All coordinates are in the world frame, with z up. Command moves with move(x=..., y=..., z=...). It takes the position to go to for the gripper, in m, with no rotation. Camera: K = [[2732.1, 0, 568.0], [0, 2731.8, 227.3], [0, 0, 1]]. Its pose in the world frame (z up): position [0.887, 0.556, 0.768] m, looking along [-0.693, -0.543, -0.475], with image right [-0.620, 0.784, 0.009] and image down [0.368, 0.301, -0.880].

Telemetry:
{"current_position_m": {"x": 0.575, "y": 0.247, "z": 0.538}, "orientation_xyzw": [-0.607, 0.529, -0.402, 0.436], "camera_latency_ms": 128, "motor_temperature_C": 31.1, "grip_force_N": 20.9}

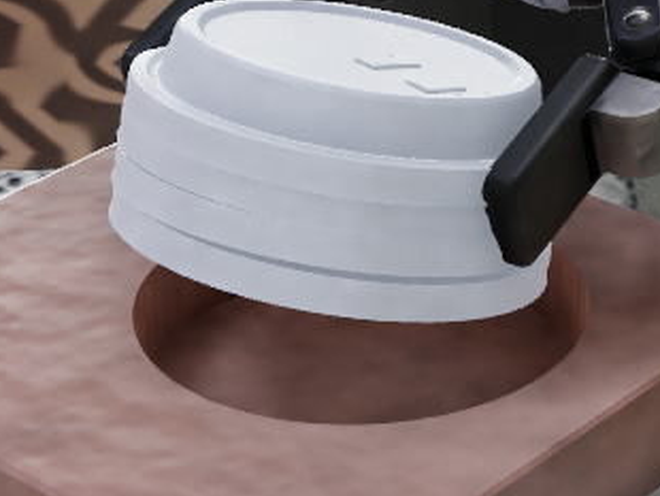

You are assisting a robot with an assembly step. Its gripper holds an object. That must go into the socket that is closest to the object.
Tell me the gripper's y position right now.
0.247 m
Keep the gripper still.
move(x=0.575, y=0.247, z=0.538)
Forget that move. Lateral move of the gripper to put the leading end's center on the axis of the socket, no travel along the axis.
move(x=0.574, y=0.254, z=0.538)
